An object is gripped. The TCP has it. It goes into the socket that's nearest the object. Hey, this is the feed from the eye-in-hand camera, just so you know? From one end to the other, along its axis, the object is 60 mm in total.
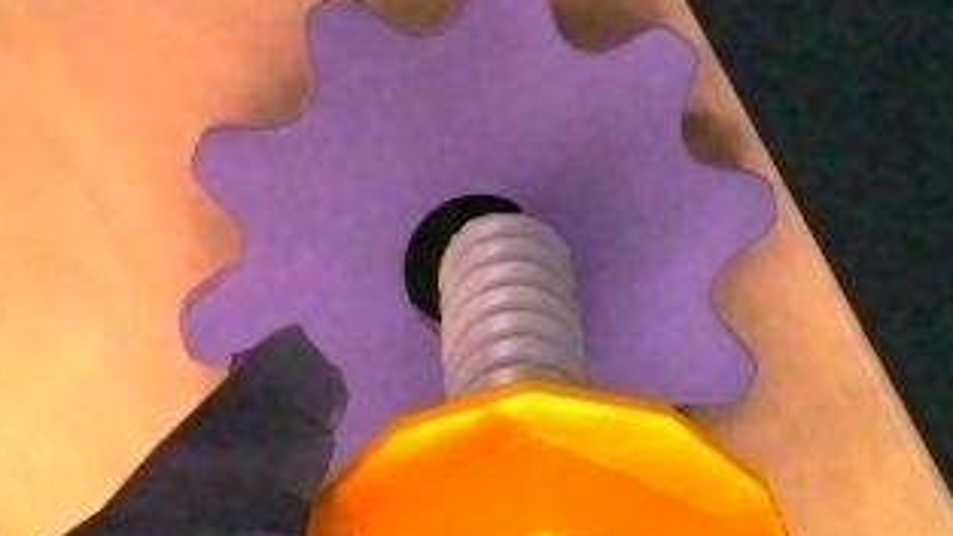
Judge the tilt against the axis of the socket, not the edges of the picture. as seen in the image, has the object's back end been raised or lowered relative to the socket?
it's been lowered.
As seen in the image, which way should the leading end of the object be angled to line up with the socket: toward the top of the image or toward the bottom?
bottom
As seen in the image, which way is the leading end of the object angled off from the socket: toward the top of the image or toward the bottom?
top
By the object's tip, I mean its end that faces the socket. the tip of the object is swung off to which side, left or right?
right
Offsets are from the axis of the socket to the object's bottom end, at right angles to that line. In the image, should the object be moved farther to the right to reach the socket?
No
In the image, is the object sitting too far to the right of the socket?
Yes
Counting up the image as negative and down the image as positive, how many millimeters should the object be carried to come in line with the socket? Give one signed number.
+0.9 mm
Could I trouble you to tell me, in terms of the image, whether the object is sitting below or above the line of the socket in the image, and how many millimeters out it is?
Above, 0.9 mm
